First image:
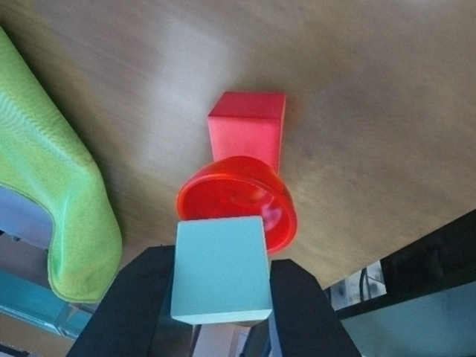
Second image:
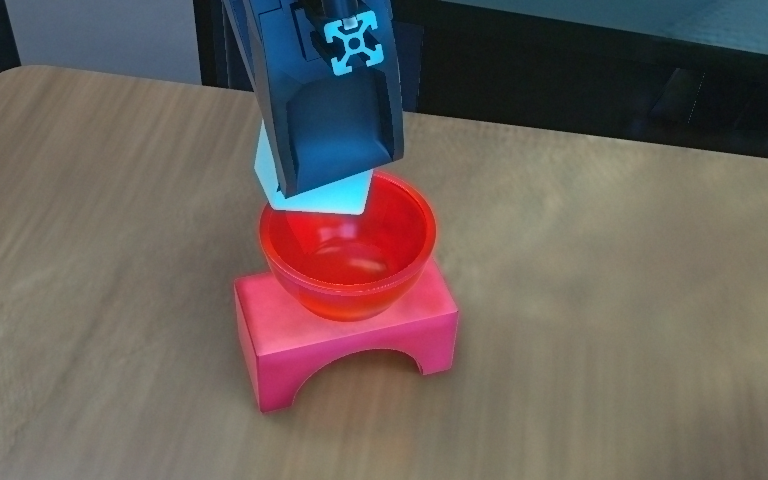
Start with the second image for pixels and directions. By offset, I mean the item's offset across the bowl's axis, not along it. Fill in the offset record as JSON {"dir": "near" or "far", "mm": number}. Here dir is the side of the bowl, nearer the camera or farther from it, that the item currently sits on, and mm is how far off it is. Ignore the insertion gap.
{"dir": "near", "mm": 2.3}
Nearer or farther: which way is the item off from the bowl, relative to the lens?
Nearer
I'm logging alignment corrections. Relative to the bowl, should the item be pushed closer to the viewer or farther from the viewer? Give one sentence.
It should be pushed farther from the viewer.
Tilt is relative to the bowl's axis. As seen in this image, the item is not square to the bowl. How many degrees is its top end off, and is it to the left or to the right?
11 degrees, to the right
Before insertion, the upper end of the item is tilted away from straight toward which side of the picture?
Right
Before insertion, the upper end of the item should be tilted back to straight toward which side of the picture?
Left
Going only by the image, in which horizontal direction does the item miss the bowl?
Leftward
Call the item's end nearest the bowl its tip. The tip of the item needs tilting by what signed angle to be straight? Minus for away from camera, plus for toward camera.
-19°
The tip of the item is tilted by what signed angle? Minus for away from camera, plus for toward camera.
+19°
